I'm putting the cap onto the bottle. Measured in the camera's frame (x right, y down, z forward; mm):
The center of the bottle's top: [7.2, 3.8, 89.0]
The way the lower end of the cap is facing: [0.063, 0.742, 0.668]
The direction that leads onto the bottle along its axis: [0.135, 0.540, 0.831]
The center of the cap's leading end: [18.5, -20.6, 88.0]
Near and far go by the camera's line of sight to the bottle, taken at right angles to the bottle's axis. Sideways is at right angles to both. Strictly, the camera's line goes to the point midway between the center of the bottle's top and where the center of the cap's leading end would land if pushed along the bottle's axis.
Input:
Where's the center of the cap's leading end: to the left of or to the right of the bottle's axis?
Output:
Right
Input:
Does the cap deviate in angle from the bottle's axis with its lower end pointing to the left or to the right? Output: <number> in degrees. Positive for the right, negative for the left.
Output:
-3
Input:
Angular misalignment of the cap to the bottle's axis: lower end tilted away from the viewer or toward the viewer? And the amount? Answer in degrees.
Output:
15° toward
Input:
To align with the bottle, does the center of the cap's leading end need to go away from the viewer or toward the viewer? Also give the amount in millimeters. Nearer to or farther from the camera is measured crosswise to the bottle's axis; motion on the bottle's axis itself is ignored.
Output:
20.7 mm toward
